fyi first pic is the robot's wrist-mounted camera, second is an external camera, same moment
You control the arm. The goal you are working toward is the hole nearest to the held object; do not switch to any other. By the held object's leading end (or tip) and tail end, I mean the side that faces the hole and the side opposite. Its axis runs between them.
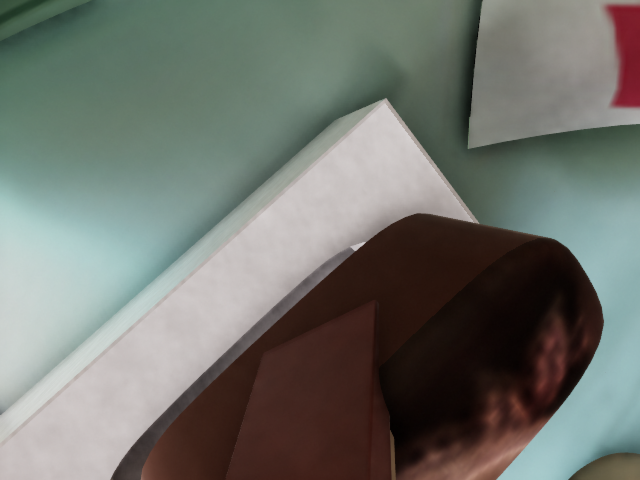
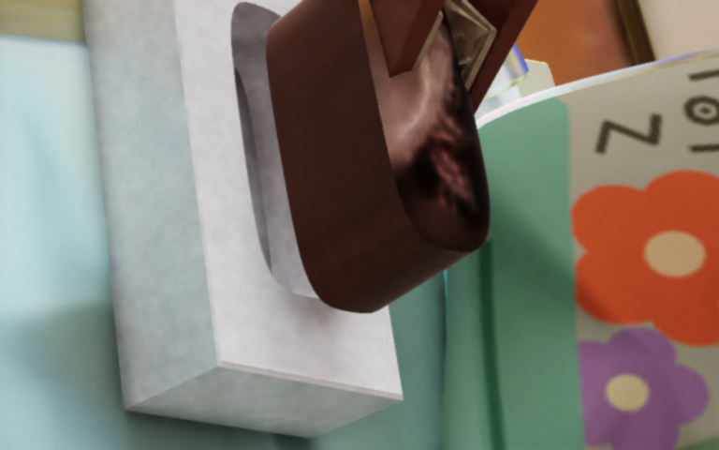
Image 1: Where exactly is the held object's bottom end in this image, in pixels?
(318, 369)
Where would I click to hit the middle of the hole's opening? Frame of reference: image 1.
(275, 393)
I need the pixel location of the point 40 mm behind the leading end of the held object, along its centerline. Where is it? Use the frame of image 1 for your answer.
(423, 463)
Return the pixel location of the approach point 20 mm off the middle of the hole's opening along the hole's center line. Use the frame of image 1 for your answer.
(304, 420)
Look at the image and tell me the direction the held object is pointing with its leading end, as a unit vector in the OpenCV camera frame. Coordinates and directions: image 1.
[-0.38, -0.15, 0.91]
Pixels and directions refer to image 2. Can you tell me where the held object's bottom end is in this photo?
(325, 163)
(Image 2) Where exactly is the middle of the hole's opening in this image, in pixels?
(283, 146)
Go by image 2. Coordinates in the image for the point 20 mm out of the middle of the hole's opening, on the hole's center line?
(340, 114)
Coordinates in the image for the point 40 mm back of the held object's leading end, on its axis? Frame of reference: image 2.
(430, 86)
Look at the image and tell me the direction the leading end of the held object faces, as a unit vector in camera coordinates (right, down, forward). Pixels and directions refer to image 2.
[-0.62, 0.42, 0.66]
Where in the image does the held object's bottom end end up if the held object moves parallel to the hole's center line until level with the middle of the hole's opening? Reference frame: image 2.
(292, 180)
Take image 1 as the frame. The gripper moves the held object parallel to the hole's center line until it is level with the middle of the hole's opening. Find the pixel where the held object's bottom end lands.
(301, 357)
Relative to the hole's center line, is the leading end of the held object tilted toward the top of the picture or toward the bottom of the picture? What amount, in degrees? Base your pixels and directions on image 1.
Up, 7°
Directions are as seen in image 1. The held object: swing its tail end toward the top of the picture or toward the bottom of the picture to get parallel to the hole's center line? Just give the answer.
Up
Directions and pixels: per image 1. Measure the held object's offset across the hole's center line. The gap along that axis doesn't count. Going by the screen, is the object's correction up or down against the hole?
The correction is down on the screen.
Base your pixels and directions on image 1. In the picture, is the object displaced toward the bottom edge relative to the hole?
No
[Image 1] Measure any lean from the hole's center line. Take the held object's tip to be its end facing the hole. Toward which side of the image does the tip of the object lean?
Left
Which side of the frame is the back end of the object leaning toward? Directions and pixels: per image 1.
Right
